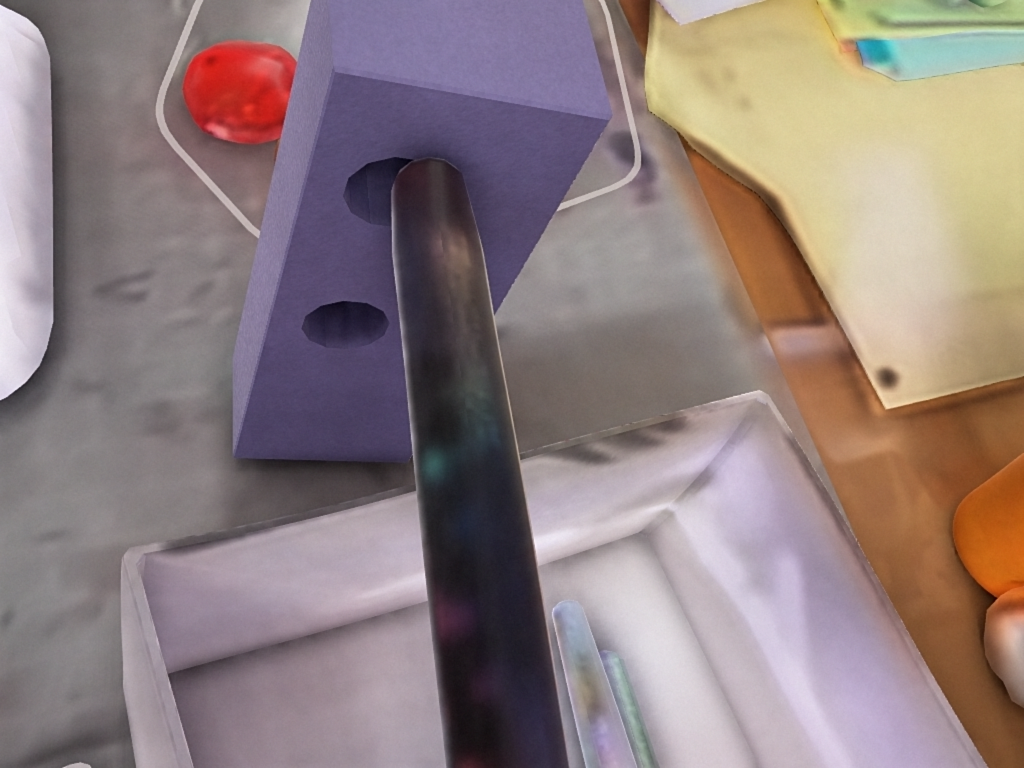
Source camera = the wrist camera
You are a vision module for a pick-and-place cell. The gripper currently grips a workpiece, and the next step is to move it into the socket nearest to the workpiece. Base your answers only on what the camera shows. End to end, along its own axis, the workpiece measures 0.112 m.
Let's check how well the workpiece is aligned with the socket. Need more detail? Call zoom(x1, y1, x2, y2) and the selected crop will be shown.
zoom(110, 0, 570, 460)
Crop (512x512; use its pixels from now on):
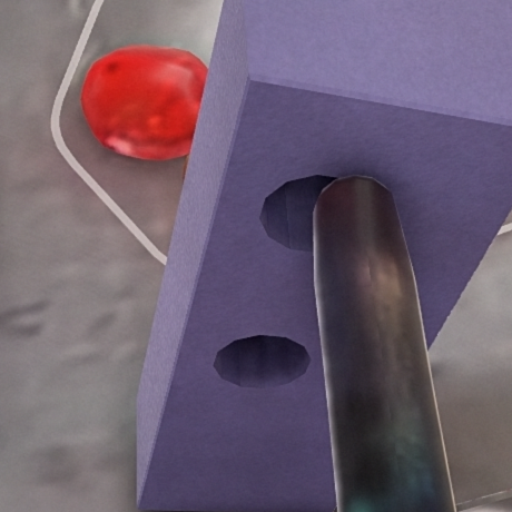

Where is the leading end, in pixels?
(352, 192)

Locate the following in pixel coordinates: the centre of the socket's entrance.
(318, 215)

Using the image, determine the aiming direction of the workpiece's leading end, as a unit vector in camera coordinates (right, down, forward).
[-0.15, -0.86, 0.49]

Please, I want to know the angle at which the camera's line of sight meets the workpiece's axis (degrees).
48

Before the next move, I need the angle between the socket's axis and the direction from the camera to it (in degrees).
49

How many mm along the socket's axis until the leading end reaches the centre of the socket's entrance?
1.2 mm

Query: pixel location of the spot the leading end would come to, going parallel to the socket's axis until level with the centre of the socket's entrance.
(351, 185)

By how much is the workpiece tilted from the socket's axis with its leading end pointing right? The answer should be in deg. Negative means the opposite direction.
0

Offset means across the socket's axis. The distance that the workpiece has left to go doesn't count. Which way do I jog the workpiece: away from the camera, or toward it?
away

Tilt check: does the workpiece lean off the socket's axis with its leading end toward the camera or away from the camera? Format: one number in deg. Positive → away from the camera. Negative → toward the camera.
0
